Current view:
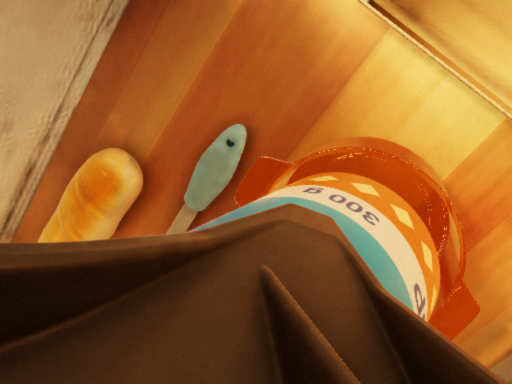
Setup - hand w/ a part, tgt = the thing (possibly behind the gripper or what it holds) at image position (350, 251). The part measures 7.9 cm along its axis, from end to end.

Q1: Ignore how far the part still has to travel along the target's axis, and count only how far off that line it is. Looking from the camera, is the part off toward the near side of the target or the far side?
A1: Near side
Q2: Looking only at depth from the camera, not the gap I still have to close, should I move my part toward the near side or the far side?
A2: Toward the far side.
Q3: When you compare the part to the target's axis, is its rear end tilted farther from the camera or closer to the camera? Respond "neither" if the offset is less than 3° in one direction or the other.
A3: neither
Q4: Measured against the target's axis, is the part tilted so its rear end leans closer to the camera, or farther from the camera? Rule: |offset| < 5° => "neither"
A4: neither
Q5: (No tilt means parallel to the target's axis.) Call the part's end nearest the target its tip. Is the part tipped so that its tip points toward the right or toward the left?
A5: Its tip points toward the right.
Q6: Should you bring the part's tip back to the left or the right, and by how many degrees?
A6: The left, 12°
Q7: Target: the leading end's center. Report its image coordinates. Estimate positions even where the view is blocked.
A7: [340, 264]
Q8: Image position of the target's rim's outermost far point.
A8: [324, 332]
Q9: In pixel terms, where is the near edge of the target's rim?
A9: [381, 157]
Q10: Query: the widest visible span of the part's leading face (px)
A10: 194
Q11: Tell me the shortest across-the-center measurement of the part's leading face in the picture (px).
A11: 164
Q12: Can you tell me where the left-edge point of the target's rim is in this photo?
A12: [257, 219]
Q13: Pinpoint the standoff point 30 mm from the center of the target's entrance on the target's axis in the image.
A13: [339, 287]
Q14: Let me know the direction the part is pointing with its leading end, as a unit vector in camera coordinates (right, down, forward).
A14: [0.50, -0.22, 0.84]
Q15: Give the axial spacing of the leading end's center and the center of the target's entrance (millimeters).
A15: 24.5
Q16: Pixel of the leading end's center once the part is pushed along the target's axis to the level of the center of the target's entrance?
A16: [349, 237]
